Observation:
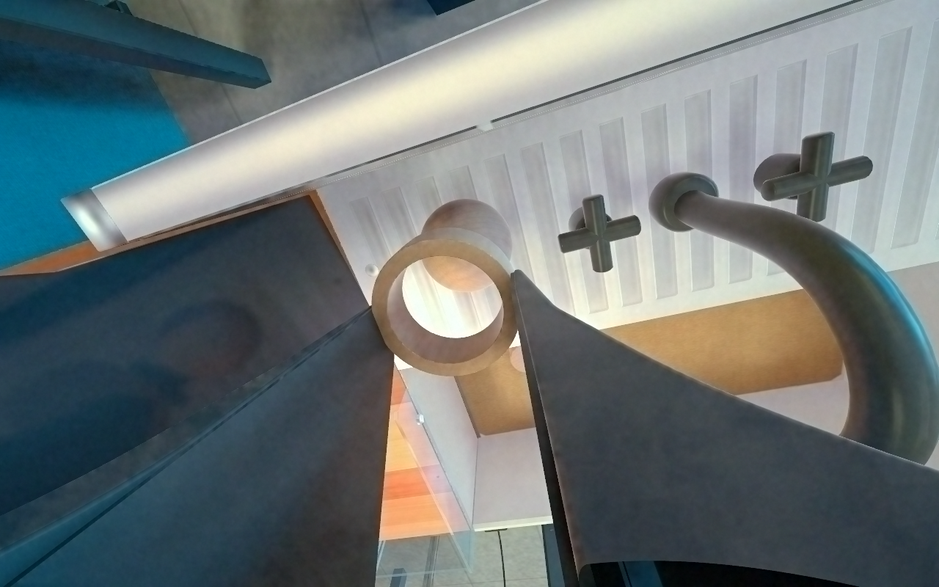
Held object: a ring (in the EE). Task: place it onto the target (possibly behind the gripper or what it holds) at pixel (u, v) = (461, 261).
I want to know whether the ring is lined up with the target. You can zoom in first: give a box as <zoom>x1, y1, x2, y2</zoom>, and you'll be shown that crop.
<zoom>340, 140, 570, 370</zoom>
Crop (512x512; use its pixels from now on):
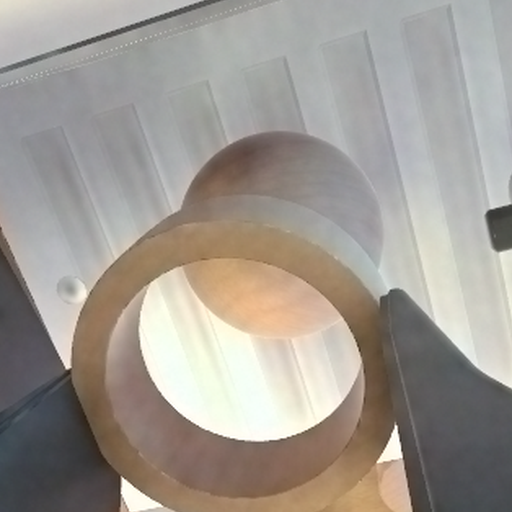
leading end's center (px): x=250, y=340
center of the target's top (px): x=270, y=270
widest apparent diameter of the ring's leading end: 291 px
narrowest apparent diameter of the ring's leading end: 269 px
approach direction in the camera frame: [0.08, -0.41, 0.91]
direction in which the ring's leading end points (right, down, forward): [0.09, -0.36, 0.93]
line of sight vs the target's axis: 20°
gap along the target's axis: 28.5 mm
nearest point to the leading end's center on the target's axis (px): x=251, y=336
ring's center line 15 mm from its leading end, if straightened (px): x=235, y=390
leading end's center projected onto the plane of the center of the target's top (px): x=270, y=273

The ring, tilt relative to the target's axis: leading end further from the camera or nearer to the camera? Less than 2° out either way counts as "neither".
further

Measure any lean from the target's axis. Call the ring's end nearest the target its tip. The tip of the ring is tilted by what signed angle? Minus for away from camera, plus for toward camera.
-3°

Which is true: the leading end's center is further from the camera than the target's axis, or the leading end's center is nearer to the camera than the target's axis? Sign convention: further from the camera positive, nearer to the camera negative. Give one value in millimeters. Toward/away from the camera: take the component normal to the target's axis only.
0.6
